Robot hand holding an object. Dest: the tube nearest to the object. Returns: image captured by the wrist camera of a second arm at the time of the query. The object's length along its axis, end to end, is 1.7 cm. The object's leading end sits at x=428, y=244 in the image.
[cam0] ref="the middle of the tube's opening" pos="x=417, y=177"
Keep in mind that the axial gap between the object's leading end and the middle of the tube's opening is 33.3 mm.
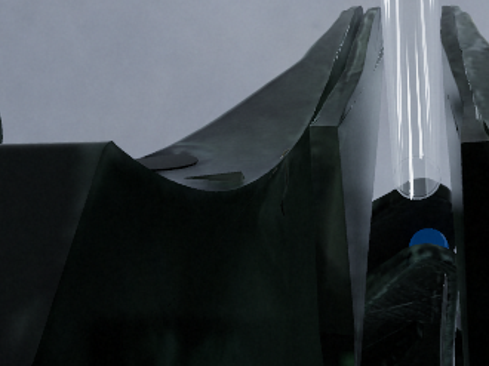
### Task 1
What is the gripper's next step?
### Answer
Shift the object 2.4 mm left. Then slide it straight in.
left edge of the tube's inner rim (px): x=394, y=177
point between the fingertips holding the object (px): x=463, y=231
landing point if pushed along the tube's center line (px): x=426, y=176
